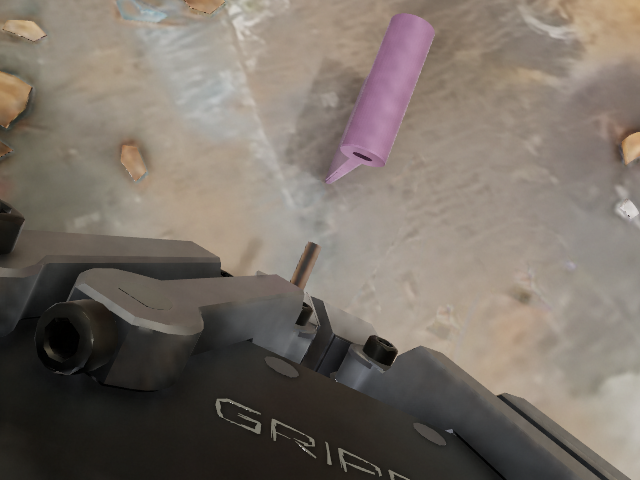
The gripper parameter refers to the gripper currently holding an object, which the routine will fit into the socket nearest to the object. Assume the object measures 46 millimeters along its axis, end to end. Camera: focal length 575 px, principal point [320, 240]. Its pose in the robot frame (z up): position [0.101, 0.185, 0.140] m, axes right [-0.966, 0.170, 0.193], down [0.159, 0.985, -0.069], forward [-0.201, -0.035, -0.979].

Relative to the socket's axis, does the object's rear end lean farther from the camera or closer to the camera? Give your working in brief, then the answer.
If it were straight, the object would be seen about 83° from end-on
It's seen about 70° from end-on
Its rear end leans 83 - 70 = 13° closer to the camera, so its leading end points farther from the camera
Answer: closer

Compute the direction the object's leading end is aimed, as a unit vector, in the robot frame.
[-0.55, -0.80, -0.22]

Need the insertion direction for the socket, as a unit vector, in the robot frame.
[-0.52, -0.85, 0.00]

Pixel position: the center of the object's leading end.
[314, 244]

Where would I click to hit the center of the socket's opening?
[362, 156]

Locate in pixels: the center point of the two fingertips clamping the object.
[292, 293]

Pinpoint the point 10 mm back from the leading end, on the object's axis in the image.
[302, 274]

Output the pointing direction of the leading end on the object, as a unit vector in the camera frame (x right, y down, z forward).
[0.36, -0.86, 0.36]

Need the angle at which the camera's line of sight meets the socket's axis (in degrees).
73

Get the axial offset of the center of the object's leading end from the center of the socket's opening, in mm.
30.0

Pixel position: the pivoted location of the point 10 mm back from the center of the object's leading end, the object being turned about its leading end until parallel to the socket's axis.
[302, 276]

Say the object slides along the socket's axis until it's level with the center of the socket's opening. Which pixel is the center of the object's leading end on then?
[351, 150]
